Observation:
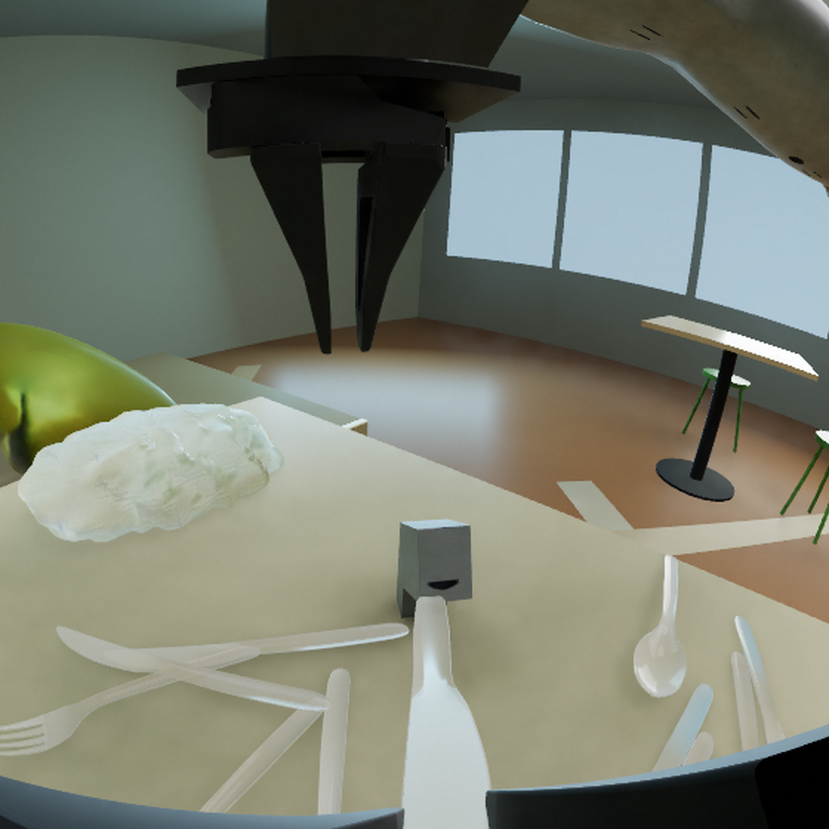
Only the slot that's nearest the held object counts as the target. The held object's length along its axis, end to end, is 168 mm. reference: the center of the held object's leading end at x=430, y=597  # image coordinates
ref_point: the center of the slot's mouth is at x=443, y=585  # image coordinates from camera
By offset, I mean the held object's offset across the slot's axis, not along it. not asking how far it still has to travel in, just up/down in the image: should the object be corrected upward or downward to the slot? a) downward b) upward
b
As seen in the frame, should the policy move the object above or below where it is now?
Above
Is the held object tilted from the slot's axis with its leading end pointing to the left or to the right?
right
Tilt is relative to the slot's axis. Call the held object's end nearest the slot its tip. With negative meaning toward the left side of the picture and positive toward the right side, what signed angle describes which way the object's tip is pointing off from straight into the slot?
+15°
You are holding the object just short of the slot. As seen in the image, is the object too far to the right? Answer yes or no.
No
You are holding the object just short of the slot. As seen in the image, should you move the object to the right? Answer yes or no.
Yes
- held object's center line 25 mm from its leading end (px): x=431, y=615
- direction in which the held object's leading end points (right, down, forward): [0.02, -0.05, 1.00]
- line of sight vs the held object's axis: 16°
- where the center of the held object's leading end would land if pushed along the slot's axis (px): x=424, y=592
